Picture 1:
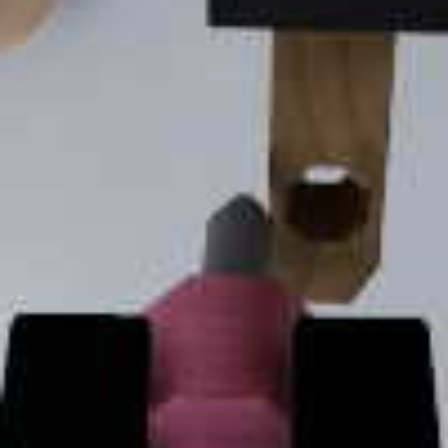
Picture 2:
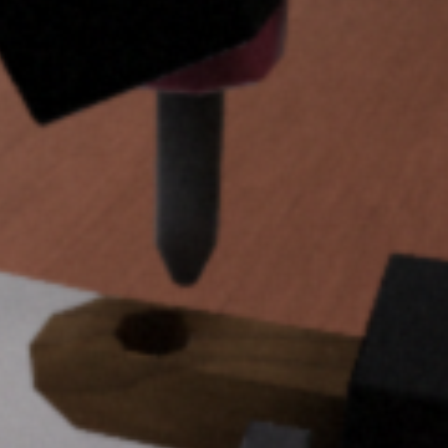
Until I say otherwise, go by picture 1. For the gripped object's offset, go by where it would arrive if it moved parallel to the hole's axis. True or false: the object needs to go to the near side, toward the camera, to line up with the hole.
False
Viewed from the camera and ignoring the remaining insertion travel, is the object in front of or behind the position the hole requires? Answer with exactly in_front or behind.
in_front
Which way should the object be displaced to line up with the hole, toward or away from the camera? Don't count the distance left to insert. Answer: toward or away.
away
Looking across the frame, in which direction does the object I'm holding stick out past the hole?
To the left.
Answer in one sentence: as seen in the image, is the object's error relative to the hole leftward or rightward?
Its error is leftward.
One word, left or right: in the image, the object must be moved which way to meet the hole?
right
